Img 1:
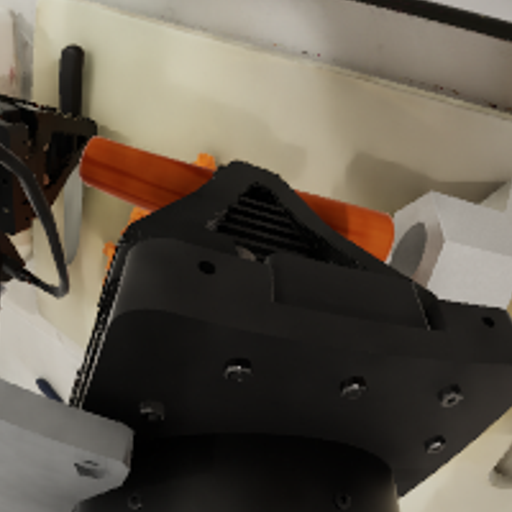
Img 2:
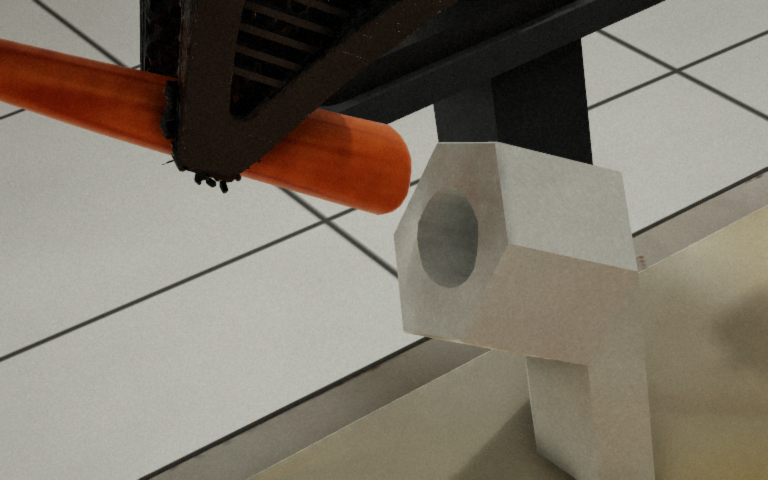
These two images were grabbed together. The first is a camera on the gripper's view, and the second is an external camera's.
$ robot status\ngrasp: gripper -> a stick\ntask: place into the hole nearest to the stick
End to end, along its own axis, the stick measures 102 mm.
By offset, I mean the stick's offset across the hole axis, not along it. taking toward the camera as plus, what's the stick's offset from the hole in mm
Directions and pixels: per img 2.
-3.2 mm
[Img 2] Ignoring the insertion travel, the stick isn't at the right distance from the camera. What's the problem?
It's too far from the camera.
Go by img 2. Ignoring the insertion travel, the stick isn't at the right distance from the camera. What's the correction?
Bring it closer to the camera.
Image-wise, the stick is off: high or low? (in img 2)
High
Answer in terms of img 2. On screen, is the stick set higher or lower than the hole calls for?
higher
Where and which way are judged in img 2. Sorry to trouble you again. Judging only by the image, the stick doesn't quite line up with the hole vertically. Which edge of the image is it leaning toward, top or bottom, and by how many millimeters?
Top, 12.0 mm
